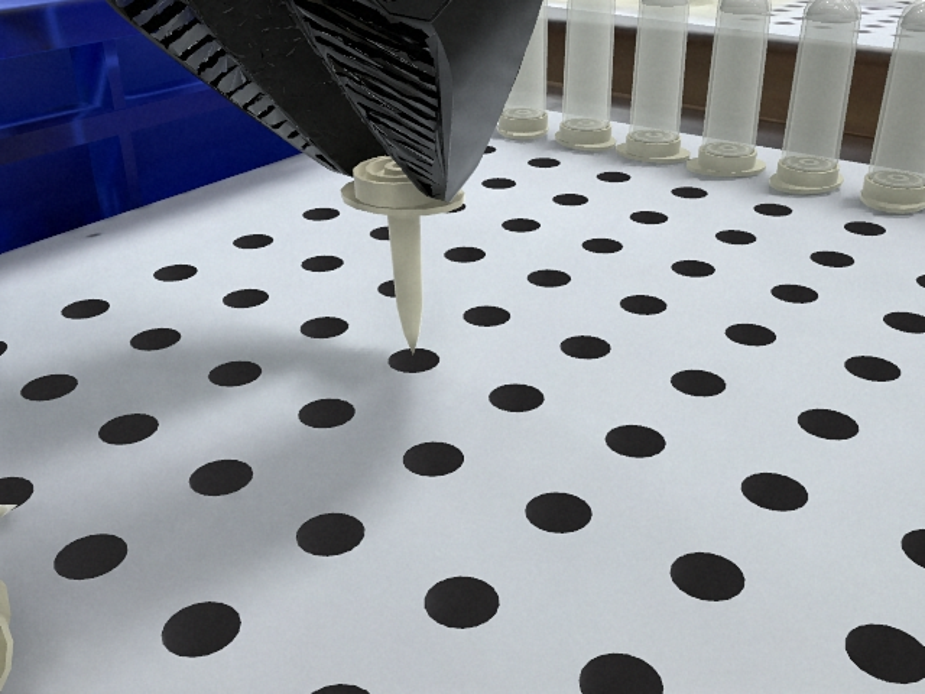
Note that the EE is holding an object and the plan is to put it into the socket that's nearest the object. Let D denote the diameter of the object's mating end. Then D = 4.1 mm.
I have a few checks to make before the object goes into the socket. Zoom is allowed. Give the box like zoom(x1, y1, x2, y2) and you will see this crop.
zoom(290, 130, 530, 370)
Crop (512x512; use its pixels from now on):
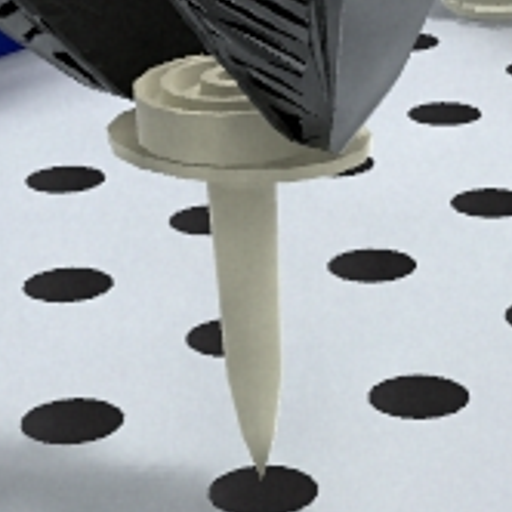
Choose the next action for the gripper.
It's lined up and straight, so slide it straight in.
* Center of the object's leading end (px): [261, 480]
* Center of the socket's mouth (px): [263, 491]
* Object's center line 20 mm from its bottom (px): [248, 280]
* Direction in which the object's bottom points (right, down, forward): [0.04, 0.88, 0.48]
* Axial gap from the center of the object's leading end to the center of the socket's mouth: 1.2 mm
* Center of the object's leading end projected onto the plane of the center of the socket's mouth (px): [262, 492]
